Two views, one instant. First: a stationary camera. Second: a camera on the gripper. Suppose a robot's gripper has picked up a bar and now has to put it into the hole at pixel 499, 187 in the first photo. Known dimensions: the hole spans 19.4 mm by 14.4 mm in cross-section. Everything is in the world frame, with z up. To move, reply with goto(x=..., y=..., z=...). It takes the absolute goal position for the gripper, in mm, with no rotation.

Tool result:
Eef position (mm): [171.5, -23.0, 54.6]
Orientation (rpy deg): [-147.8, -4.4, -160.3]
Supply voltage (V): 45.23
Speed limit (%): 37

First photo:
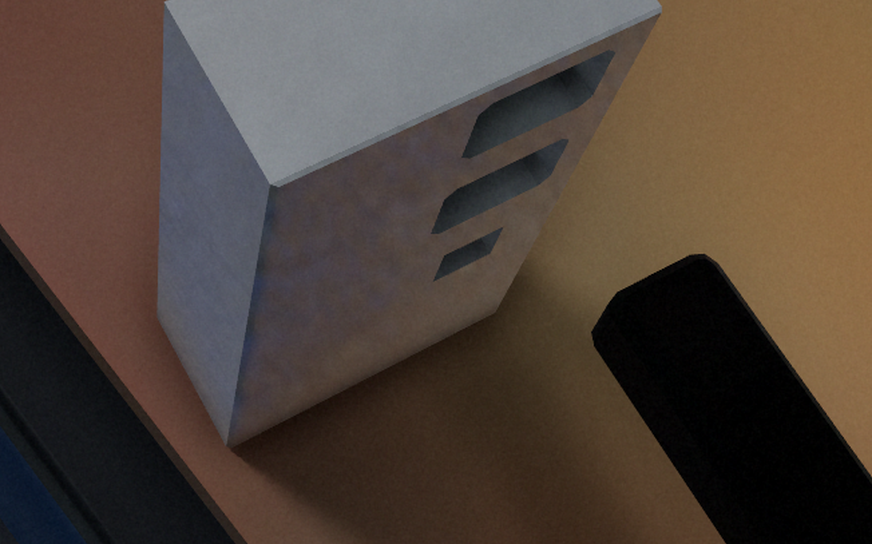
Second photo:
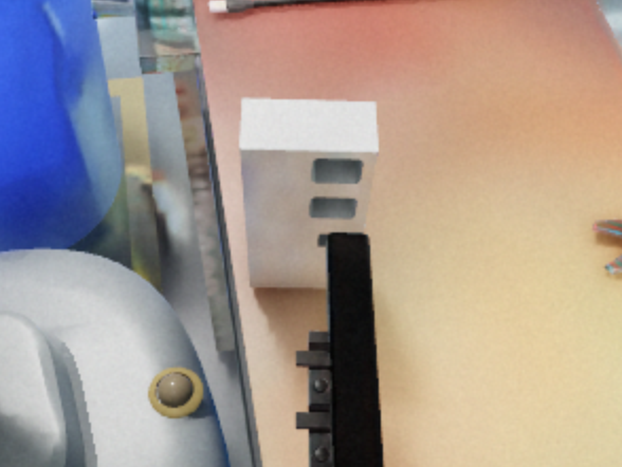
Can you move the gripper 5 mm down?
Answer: goto(x=171.5, y=-23.0, z=49.6)
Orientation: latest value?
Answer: [-147.8, -4.4, -160.3]
